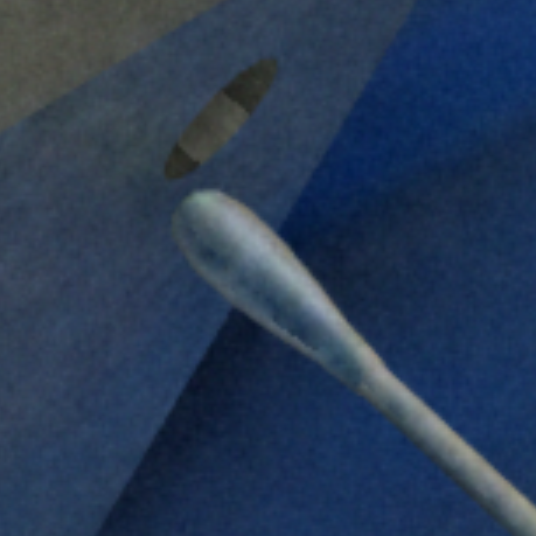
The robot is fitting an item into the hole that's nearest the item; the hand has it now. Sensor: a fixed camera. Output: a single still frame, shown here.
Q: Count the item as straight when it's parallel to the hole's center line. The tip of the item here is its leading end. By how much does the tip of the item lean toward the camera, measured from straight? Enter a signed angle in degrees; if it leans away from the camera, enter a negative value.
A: -7°
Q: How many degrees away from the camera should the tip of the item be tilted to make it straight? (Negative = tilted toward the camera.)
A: -7°
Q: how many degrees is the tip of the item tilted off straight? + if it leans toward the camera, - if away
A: -7°
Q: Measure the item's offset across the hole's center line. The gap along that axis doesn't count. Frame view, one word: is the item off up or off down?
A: down
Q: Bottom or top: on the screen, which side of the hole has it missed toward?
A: bottom
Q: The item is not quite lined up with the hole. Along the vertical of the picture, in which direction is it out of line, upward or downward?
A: Downward
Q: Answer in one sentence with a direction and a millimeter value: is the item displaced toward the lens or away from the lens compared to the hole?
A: It is displaced 2 mm away from the lens.
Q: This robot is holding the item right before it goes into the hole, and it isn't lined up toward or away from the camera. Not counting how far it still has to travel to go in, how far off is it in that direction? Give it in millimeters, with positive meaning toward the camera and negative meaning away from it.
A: -2 mm
